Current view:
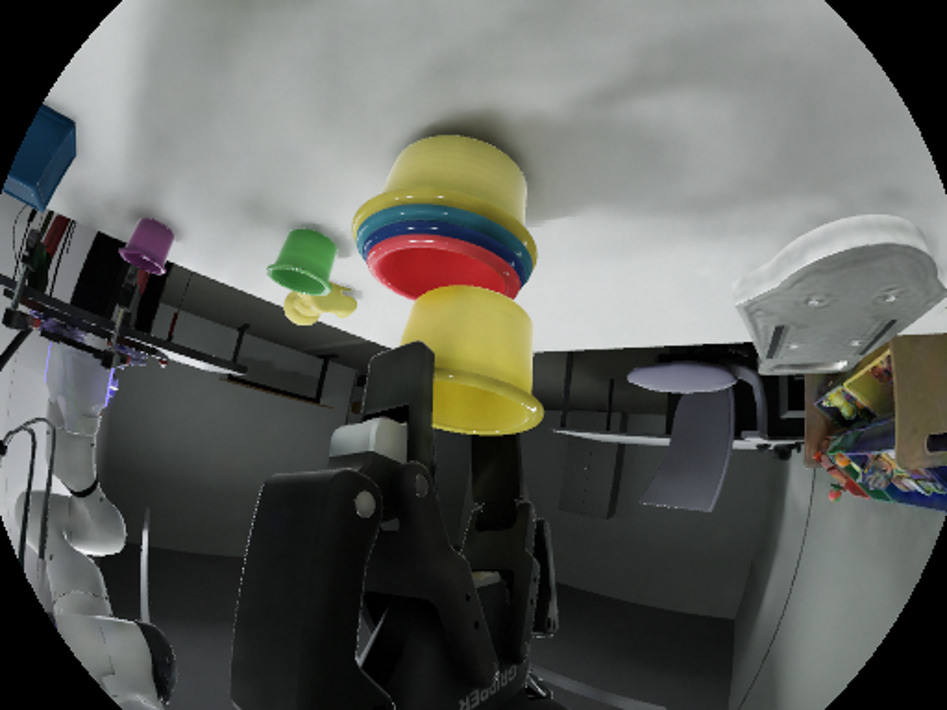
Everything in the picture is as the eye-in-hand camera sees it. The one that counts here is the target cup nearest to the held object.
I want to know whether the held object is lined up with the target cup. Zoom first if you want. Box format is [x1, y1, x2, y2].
[300, 140, 660, 500]
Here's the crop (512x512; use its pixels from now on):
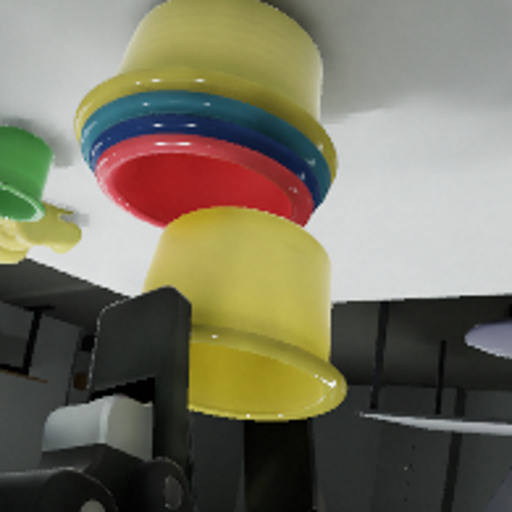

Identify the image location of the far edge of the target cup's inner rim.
(199, 236)

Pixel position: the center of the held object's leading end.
(245, 257)

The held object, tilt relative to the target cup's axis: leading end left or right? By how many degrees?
right, 1 deg

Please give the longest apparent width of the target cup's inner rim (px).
185 px

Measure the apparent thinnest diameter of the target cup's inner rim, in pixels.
77 px

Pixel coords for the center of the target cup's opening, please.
(201, 203)

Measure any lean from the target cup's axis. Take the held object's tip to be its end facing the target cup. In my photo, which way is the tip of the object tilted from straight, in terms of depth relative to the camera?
Away from the camera

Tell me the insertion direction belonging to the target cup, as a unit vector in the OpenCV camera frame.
[0.16, -0.96, 0.23]

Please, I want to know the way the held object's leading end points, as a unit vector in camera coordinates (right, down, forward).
[0.15, -0.87, 0.46]

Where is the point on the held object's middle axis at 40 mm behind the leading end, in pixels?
(222, 384)

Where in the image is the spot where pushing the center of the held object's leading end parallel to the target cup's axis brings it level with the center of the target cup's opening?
(252, 212)
